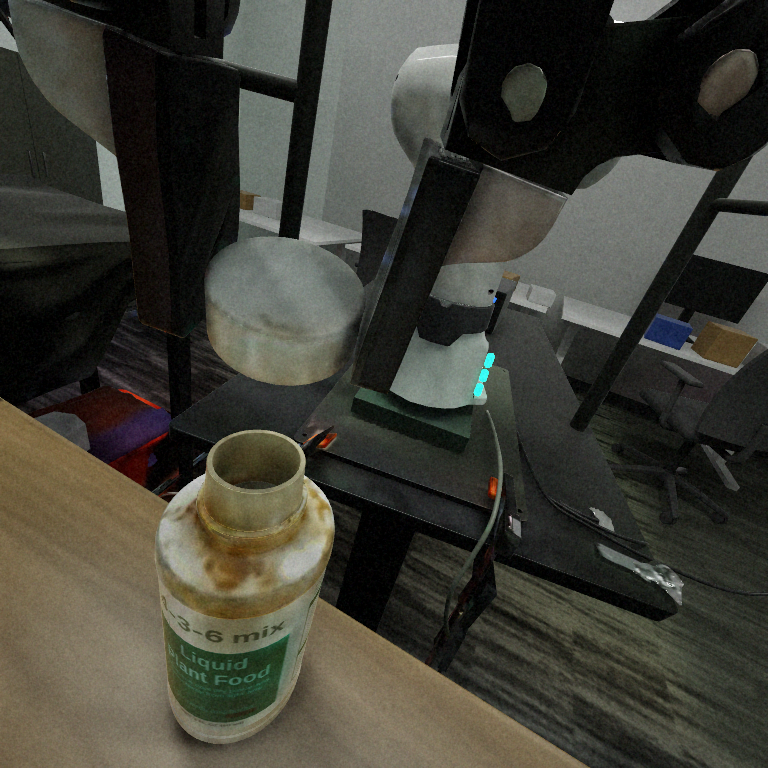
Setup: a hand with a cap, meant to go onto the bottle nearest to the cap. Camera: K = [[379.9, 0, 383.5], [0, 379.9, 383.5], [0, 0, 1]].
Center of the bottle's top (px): [258, 457]
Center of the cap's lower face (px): [285, 329]
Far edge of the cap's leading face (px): [288, 283]
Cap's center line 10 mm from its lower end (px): [290, 287]
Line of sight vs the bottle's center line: 49°
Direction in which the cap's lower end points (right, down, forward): [-0.28, 0.60, 0.75]
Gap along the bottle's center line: 32.0 mm
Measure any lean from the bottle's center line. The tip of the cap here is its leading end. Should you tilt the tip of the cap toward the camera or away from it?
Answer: toward
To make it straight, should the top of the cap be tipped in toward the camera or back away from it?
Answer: It should be tipped 22 degrees back away from the camera.
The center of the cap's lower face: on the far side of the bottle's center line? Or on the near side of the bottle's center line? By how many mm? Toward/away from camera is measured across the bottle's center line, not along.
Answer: 0.0 mm
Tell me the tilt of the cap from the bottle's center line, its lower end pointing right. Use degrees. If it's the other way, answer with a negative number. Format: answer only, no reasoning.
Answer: 0
